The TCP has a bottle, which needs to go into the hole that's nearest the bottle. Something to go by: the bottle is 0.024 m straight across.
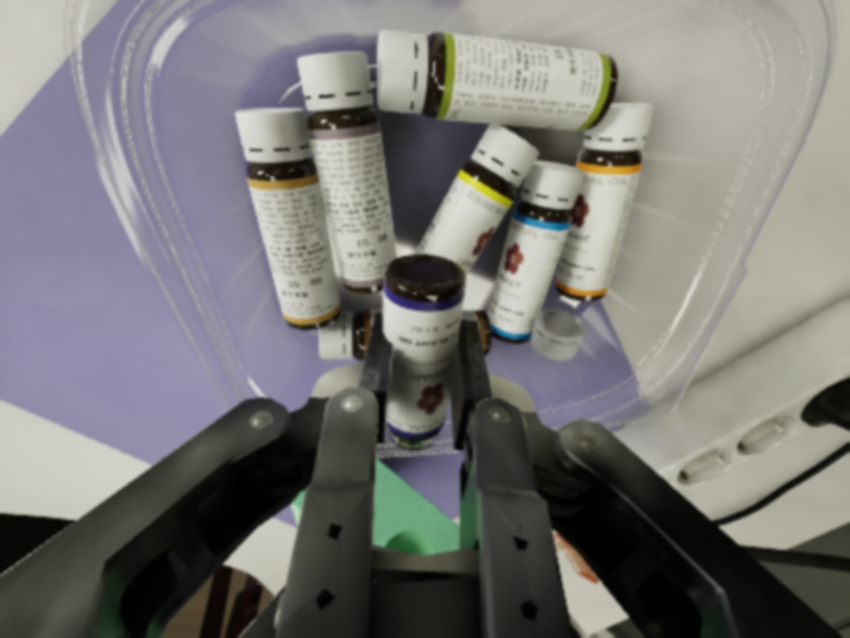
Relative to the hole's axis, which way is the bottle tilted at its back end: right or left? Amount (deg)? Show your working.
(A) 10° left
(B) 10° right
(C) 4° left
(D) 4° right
Leading end at [413, 431]
50 mm back along its center line: [421, 327]
If it were straight, that would be at [411, 325]
The difference has a component of 10.3 px right
At about 3.16 px/mm, that's 10.3 / 3.16 = 3.3 mm
Its back end leans asin(3.3 / 50) = 4° that way, so its leading end points left
Final answer: D
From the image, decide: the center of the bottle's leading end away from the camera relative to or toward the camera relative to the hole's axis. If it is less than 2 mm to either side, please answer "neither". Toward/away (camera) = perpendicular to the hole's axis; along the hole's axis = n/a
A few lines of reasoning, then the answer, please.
Leading end at [413, 431], hole at [407, 558]
Gap along the axis ≈ 75.3 mm
Pushed straight in, it lands at [415, 530]
Its miss has a component of 27.0 px away from the camera
Scale that way ≈ 2.17 px/mm
Offset = 27.0 / 2.17 = 12.4 mm
Final answer: away
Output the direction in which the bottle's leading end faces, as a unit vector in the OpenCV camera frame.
[-0.07, 0.83, 0.56]
